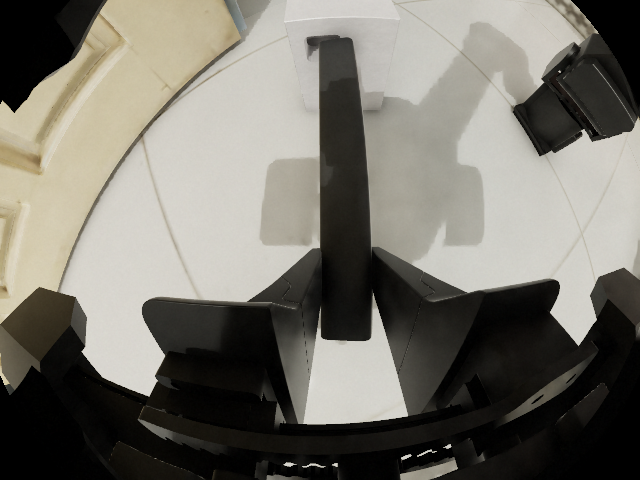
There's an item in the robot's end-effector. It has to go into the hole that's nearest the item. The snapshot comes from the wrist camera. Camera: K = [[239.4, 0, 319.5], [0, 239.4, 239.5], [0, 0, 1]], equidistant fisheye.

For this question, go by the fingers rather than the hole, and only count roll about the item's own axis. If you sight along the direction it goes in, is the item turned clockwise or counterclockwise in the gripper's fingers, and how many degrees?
Counterclockwise, 13 degrees

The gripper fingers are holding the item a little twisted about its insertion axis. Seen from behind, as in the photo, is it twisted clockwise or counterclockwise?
Counterclockwise

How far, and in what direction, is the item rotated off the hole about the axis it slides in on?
9 degrees counterclockwise

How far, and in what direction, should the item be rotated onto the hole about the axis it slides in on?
9 degrees clockwise

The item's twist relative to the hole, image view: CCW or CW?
CCW

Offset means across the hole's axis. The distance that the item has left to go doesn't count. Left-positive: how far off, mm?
-9.4 mm

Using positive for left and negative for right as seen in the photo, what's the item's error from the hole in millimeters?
-9.4 mm

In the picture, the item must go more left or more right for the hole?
More left
